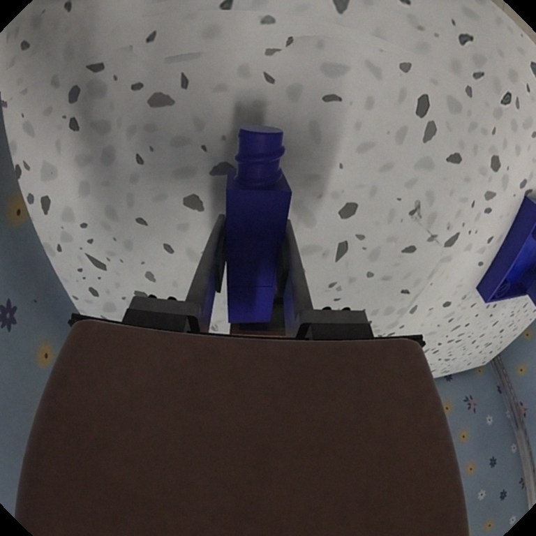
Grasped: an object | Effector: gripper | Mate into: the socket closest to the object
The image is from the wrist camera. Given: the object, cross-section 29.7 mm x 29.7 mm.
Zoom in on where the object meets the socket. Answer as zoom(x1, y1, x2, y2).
zoom(140, 160, 360, 380)
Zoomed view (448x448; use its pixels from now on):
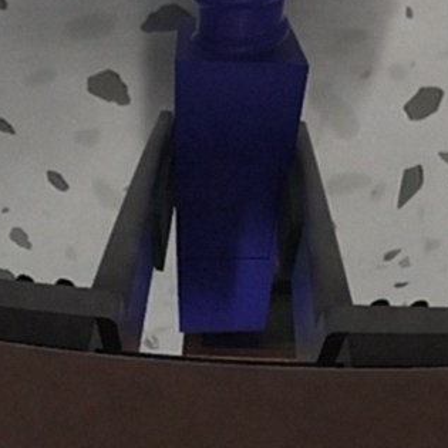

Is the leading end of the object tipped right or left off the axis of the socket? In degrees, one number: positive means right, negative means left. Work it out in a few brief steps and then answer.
Leading end at (219, 299)
50 mm back along its center line: (226, 194)
If it were straight, that would be at (225, 194)
The difference has a component of 0.5 px right
At about 3.33 px/mm, that's 0.5 / 3.33 = 0.2 mm
Its rear end leans asin(0.2 / 50) = 0° that way
Answer: 0

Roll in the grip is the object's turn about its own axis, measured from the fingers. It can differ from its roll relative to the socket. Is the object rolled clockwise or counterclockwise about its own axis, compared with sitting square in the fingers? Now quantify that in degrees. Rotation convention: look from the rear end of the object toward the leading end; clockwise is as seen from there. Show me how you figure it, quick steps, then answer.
Across its leading end, its midline runs from (179, 299) to (259, 298)
Square in the fingers, that would run from (179, 296) to (259, 301)
So it's rolled about 6° counterclockwise
Answer: counterclockwise, 6°

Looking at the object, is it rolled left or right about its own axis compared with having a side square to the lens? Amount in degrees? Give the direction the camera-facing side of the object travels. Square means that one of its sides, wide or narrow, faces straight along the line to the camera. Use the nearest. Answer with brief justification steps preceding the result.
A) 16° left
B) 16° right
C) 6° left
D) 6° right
Across its leading end, its midline runs from (179, 299) to (259, 298)
Square to the camera, that would run from (179, 296) to (259, 301)
So it's rolled about 6° right
Answer: D

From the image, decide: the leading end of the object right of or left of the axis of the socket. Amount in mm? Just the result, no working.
left, 14.4 mm

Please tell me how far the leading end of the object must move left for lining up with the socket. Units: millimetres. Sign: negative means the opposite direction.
-14.4

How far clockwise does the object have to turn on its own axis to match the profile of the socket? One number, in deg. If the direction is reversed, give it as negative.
5

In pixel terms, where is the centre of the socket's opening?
(257, 304)

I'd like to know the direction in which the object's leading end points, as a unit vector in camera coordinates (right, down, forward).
[-0.10, 0.74, 0.67]

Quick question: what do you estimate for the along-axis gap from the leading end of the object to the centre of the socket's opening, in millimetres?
1.9 mm

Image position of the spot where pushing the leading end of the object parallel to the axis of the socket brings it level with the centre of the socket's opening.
(219, 302)

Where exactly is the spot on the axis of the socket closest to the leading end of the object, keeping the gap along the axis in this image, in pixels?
(258, 301)
